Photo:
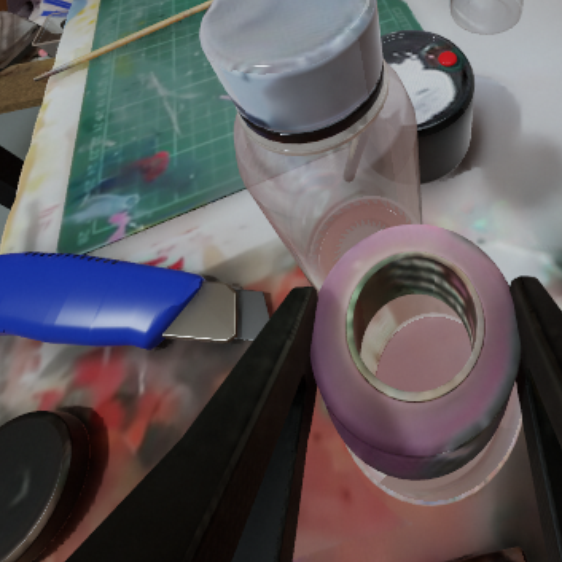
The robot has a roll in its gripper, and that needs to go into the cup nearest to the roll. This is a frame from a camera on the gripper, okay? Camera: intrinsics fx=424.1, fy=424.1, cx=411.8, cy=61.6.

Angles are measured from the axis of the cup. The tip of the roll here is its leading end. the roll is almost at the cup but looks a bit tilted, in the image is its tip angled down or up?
its tip is angled down.
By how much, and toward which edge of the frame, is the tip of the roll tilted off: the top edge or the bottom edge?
12.2° toward the bottom edge
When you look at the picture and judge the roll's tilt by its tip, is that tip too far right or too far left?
The tip is too far left.
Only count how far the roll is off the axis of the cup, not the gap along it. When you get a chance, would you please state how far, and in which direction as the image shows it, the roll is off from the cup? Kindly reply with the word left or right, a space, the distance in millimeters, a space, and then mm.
left 1 mm
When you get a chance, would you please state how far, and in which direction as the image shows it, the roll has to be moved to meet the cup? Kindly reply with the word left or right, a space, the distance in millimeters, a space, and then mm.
right 1 mm
